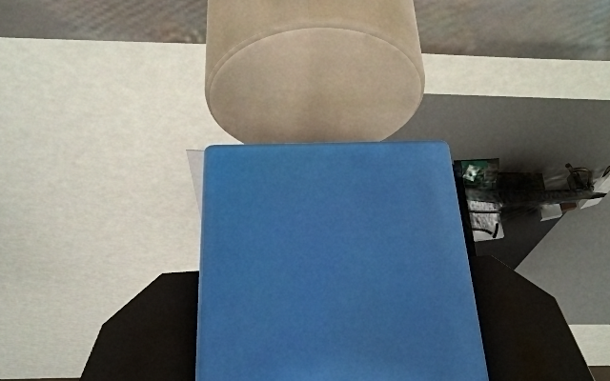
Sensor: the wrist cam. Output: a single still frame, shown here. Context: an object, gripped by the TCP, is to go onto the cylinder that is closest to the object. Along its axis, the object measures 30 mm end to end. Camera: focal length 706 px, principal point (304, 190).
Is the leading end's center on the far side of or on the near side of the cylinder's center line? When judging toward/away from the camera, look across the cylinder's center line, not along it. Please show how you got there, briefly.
Leading end at (321, 202), cylinder at (315, 102)
Gap along the axis ≈ 14.5 mm
Pushed straight on, it lands at (315, 109)
Its miss has a component of 7.8 px to the far side
Scale that way ≈ 4.43 px/mm
Offset = 7.8 / 4.43 = 1.8 mm
=> Far side
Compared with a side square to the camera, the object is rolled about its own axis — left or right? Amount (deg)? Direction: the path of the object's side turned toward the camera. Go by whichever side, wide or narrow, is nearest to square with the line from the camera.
Right, 4°
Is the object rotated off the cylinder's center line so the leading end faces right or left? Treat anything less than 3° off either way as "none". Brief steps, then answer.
Leading end at (321, 202)
20 mm back along its center line: (330, 358)
If it were straight, that would be at (330, 358)
The difference has a component of 0.1 px left
At about 8.9 px/mm, that's 0.1 / 8.9 = 0.0 mm
Its tail end leans asin(0.0 / 20) = 0° that way
=> none
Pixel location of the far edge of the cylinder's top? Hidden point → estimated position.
(319, 160)
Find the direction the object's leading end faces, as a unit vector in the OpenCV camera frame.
[-0.04, -0.87, 0.50]
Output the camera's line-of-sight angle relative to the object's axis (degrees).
61°
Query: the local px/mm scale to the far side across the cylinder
4.5
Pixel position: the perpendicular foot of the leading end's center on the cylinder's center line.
(321, 195)
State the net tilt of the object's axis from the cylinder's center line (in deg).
0°
